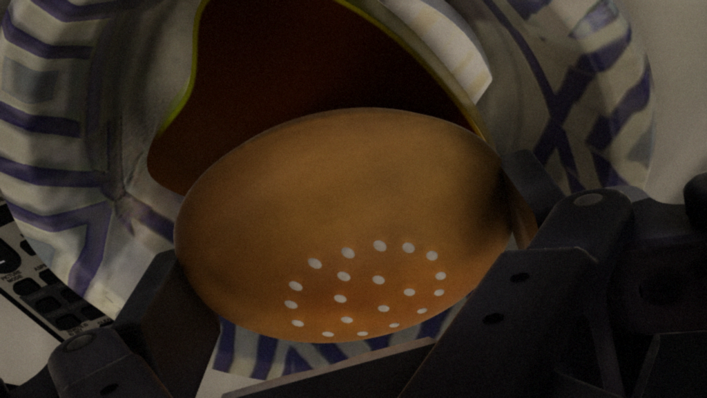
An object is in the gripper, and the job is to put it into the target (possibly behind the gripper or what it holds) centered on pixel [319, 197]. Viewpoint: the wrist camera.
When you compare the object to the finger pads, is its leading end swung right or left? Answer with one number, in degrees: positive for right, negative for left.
0
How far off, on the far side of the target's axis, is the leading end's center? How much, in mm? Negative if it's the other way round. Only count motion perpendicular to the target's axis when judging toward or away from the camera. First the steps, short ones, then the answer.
Leading end at [345, 215], target at [319, 197]
Gap along the axis ≈ 8.4 mm
Pushed straight in, it lands at [345, 190]
Its miss has a component of 7.6 px to the near side
Scale that way ≈ 3.27 px/mm
Offset = 7.6 / 3.27 = 2.3 mm
Answer: -2.3
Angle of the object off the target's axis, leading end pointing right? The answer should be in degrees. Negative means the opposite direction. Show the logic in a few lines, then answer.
Leading end at [345, 215]
20 mm back along its center line: [360, 291]
If it were straight, that would be at [344, 283]
The difference has a component of 16.0 px right
At about 4.92 px/mm, that's 16.0 / 4.92 = 3.3 mm
Its back end leans asin(3.3 / 20) = 9° that way, so its leading end points left
Answer: -9
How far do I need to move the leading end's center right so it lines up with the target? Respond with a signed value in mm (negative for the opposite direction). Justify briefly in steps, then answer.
Leading end at [345, 215], target at [319, 197]
Gap along the axis ≈ 8.4 mm
Pushed straight in, it lands at [345, 190]
Its miss has a component of 25.4 px right
Scale that way ≈ 4.34 px/mm
Offset = 25.4 / 4.34 = 5.9 mm
Answer: -5.9
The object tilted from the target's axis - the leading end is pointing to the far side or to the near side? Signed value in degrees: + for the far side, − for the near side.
-9
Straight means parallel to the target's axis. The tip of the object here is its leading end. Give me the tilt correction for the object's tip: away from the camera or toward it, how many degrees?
Away from the camera, 9°
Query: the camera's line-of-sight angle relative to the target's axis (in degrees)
41
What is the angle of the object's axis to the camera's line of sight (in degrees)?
52
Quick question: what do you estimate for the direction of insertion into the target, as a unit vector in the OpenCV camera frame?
[0.00, -0.66, 0.75]
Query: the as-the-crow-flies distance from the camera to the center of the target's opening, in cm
17.4 cm
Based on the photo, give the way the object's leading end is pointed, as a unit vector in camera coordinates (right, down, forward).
[-0.16, -0.76, 0.63]
